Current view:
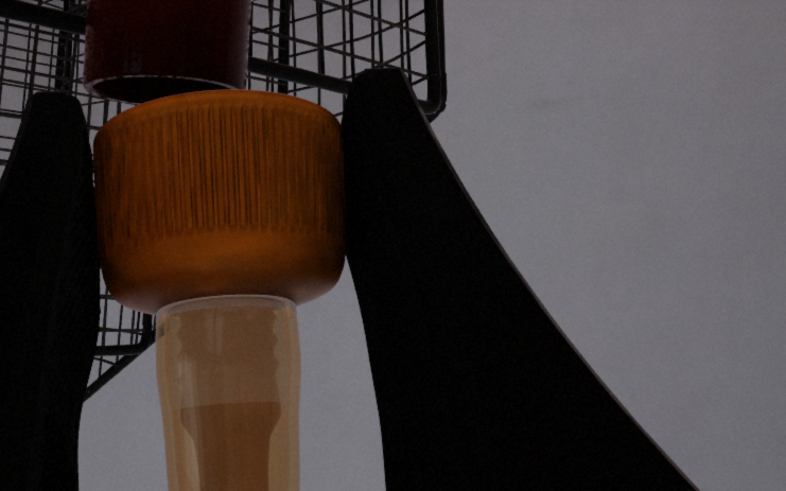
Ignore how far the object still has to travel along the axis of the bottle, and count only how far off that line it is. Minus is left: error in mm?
8 mm
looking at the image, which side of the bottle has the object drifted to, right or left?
right
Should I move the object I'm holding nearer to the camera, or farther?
I should move it farther.
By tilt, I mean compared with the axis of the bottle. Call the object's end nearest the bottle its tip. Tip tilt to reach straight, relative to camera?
13° toward the camera.
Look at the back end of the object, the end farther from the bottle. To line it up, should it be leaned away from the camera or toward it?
Away
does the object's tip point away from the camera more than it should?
yes
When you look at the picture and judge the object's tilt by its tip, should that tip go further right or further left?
The tip should go further right.
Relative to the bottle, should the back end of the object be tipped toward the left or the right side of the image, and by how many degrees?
Toward the left side, 5 degrees
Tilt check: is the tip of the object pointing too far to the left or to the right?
left
